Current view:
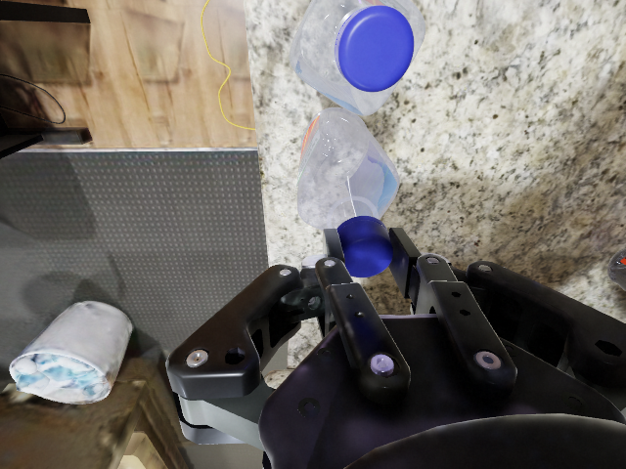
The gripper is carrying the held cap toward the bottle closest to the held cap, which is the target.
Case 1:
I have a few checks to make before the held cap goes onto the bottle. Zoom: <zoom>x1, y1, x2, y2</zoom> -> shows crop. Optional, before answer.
<zoom>330, 200, 430, 300</zoom>
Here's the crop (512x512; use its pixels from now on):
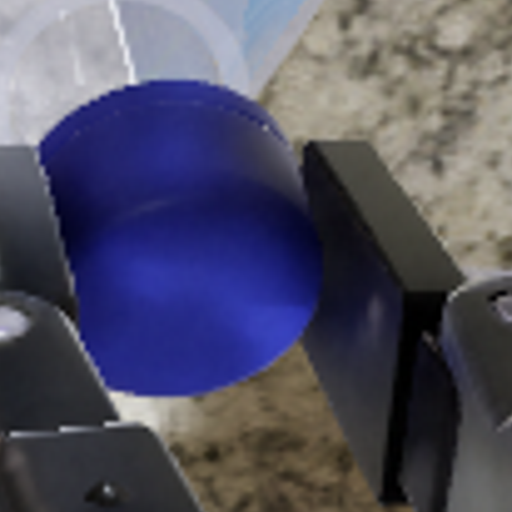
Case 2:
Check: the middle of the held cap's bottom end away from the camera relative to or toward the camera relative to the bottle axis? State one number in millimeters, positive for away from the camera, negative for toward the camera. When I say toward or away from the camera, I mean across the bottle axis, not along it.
0
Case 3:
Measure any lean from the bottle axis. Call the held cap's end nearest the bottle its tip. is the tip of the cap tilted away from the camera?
no
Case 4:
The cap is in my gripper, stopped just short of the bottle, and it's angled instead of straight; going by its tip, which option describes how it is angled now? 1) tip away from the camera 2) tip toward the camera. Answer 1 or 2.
2
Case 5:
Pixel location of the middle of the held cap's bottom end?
(156, 192)
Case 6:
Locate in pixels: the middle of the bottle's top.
(130, 166)
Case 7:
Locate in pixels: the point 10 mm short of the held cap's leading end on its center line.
(170, 253)
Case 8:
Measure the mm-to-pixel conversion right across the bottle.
8.9
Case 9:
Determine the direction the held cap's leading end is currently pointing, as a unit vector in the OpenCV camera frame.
[-0.03, -0.63, 0.78]
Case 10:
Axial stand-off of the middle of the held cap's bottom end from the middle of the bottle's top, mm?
6 mm
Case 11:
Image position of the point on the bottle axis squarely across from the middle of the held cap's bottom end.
(138, 197)
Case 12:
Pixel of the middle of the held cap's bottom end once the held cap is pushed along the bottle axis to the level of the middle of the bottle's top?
(148, 161)
